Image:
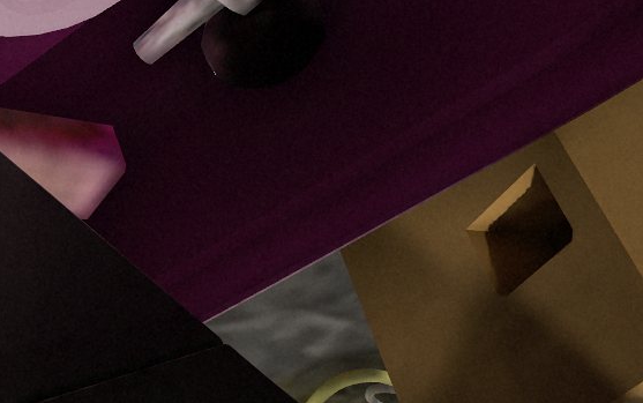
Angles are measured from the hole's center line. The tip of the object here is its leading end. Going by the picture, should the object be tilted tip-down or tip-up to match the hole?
tip-up
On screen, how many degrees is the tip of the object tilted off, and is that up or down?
2°, down
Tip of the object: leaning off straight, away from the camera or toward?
Away
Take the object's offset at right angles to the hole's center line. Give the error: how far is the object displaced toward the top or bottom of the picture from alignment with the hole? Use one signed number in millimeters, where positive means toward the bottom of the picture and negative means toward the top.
-2.3 mm
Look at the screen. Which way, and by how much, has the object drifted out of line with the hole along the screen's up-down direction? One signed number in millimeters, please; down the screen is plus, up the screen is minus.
-2.3 mm
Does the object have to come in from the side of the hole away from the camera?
No
